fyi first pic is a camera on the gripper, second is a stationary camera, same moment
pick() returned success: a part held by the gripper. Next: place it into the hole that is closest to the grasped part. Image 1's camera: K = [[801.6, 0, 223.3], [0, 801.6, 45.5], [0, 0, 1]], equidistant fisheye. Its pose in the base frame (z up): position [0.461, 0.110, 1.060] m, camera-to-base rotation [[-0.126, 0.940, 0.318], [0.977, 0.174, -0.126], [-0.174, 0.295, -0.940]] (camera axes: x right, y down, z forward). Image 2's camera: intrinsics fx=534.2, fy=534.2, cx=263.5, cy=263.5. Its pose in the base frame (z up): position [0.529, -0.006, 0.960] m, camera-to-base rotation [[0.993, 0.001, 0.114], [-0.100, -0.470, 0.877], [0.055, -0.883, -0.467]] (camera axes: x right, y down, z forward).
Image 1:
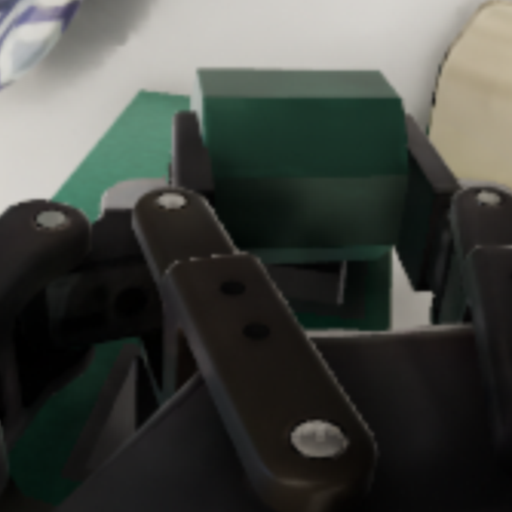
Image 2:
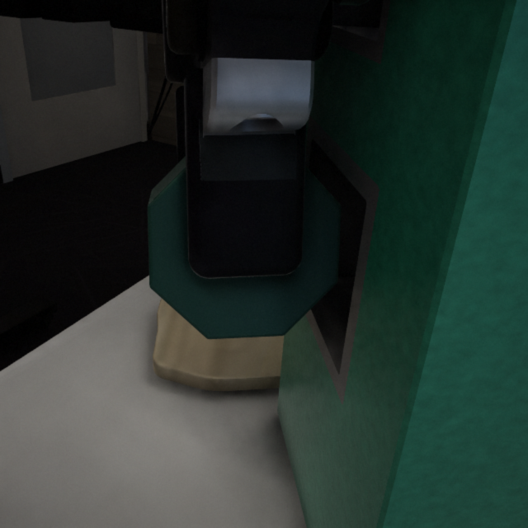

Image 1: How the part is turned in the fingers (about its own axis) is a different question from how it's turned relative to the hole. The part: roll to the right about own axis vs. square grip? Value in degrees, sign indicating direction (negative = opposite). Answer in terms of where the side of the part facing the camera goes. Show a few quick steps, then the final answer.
Across its leading end, its midline runs from (191, 244) to (368, 240)
Square in the fingers, that would run from (191, 242) to (369, 242)
So it's rolled about 2° to the right
Answer: 2
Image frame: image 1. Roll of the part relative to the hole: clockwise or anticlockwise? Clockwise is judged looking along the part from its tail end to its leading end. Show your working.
Across its leading end, its midline runs from (191, 244) to (368, 240)
Matched to the hole, that would run from (193, 230) to (371, 254)
So it's rolled about 17° anticlockwise
Answer: anticlockwise
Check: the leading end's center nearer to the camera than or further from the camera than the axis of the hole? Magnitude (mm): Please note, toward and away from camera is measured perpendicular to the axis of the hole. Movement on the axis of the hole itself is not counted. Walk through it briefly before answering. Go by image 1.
Image 1: leading end at (282, 243), hole at (254, 239)
Image 2: leading end at (313, 230), hole at (324, 248)
Let g be the gap along the axis, d the offset away from image 1's camera, and s the offset to the right in image 1
s ≈ 6.1 mm
In image 1 it looks -0.2 mm out along the axis: 0.85 g + 0.52 d - 0.01 s = -0.2
In image 2 it looks -4.4 mm across the axis (down is positive): 0.92 d - 0.39 s = -4.4
Solving: g = 1.2 mm, d = -2.2 mm
Answer: 2.2 mm nearer
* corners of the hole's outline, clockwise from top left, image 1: (184, 186), (351, 209), (342, 304), (139, 272)
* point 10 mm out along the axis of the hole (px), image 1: (258, 201)
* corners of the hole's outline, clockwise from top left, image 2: (311, 137), (367, 201), (339, 375), (297, 278)
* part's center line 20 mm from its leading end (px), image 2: (230, 231)
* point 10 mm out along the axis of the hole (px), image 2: (282, 249)
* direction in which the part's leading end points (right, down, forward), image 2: [0.98, -0.02, 0.18]
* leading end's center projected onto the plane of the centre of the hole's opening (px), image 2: (318, 230)
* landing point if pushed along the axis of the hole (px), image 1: (281, 247)
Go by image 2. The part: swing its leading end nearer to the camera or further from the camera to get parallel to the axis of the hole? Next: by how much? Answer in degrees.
1° nearer
